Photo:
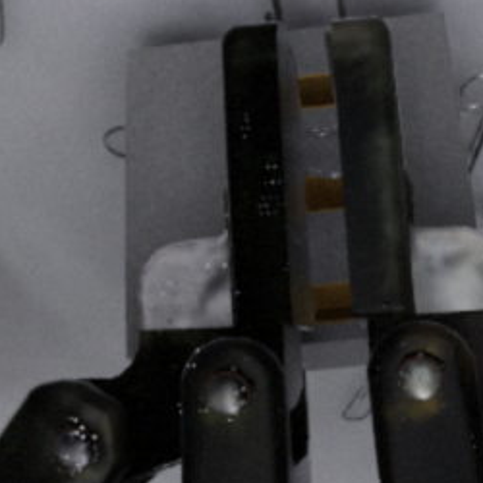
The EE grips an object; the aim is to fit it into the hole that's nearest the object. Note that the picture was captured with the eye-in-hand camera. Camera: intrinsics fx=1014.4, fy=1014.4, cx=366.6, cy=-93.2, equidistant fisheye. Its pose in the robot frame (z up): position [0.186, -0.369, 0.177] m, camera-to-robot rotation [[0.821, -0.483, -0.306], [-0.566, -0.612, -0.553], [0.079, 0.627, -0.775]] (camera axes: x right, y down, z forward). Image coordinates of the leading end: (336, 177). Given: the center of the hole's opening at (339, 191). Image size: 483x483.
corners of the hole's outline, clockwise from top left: (292, 180), (383, 169), (387, 201), (295, 212)
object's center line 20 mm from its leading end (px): (320, 91)

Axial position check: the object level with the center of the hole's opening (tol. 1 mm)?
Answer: no
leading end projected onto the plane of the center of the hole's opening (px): (345, 205)
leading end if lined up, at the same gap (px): (330, 162)

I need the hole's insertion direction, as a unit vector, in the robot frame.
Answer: [-0.46, -0.85, -0.24]

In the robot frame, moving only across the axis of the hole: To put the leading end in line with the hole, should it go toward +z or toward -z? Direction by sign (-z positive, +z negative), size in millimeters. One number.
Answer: 2.6

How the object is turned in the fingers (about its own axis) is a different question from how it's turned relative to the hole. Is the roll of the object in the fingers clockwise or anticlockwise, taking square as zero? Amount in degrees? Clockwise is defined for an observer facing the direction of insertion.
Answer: 1 deg anticlockwise

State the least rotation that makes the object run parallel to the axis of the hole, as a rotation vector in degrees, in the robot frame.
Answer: [13, -8, 1]

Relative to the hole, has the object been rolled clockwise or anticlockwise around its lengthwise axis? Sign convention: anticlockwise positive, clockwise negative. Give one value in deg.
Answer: -1

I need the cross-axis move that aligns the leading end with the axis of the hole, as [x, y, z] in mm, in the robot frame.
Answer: [-0.2, 0.9, -2.6]

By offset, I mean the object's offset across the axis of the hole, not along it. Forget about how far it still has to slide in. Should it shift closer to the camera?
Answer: No

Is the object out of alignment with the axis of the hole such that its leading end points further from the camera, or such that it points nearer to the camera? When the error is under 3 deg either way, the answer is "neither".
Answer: nearer
